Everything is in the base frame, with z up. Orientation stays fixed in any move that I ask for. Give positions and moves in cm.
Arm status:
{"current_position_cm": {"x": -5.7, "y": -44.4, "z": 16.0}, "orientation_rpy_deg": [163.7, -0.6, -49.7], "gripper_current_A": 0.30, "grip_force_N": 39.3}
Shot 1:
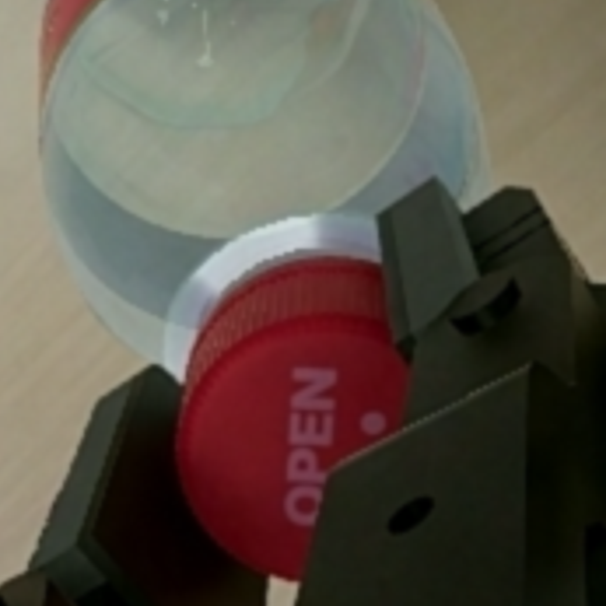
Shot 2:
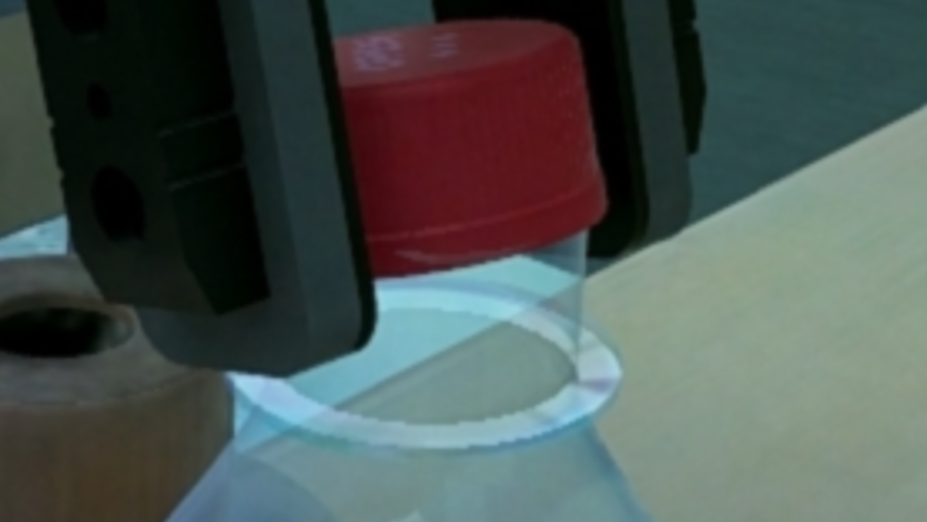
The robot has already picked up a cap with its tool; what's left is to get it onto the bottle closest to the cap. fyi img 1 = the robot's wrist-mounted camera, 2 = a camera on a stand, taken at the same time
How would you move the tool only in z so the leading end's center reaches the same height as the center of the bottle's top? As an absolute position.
{"x": -5.7, "y": -44.4, "z": 15.0}

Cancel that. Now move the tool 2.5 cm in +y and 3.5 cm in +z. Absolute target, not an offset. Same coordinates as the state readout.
{"x": -5.7, "y": -41.9, "z": 19.5}
